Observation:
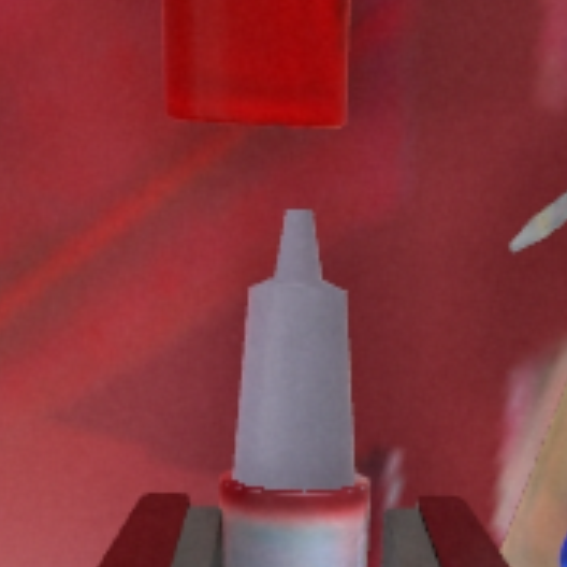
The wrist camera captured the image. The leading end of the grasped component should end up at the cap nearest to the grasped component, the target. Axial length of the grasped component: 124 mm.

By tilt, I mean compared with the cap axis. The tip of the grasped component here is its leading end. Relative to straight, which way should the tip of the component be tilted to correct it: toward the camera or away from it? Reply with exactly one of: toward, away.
toward

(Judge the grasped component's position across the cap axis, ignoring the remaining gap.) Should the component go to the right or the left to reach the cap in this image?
The left
